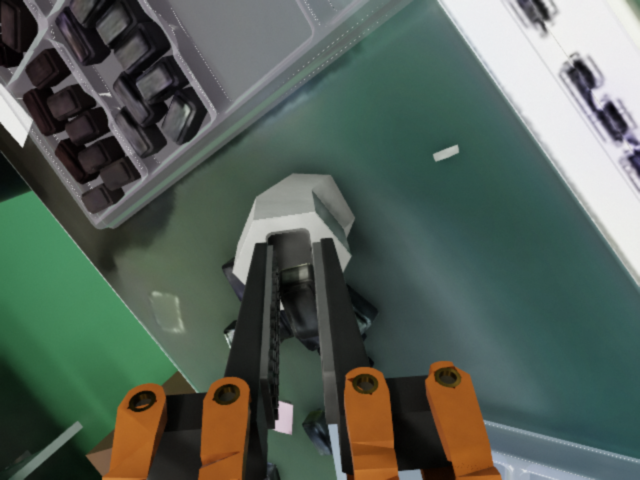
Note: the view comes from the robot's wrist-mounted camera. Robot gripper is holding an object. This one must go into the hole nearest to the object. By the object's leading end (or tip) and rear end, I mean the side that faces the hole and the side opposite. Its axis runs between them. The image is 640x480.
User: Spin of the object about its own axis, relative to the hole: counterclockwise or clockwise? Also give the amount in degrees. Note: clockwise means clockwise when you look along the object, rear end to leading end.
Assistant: counterclockwise, 8 degrees
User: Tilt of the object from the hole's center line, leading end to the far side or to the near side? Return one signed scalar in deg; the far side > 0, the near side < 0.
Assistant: -7
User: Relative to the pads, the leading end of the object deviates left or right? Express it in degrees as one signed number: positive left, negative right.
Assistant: 0
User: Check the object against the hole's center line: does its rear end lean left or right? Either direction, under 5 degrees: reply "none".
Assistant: none
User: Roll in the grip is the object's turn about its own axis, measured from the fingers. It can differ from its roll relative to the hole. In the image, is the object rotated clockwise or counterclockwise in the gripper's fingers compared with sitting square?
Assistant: counterclockwise
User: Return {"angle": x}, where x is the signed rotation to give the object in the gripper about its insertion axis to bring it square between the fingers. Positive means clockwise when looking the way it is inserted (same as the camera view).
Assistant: {"angle": 12}
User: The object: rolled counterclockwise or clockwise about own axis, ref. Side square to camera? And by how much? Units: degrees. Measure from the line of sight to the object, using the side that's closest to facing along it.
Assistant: counterclockwise, 13 degrees
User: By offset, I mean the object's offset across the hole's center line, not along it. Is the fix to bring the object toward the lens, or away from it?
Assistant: Toward the lens, 4.2 mm.
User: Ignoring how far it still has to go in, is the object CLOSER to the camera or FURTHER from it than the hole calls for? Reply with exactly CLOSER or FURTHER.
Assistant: FURTHER
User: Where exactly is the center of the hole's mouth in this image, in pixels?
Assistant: [292, 264]
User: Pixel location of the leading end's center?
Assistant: [303, 292]
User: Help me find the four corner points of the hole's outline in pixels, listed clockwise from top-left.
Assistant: [266, 235], [307, 229], [316, 291], [277, 297]
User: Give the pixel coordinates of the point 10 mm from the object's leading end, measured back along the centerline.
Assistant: [304, 309]
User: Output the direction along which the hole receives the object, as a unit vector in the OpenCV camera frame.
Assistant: [-0.07, -0.42, 0.91]
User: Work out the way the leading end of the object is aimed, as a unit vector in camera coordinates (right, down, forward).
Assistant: [-0.06, -0.52, 0.85]
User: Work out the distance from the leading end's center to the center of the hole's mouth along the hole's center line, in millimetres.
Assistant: 16.8 mm
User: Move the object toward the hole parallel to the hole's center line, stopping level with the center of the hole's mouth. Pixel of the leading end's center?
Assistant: [302, 272]
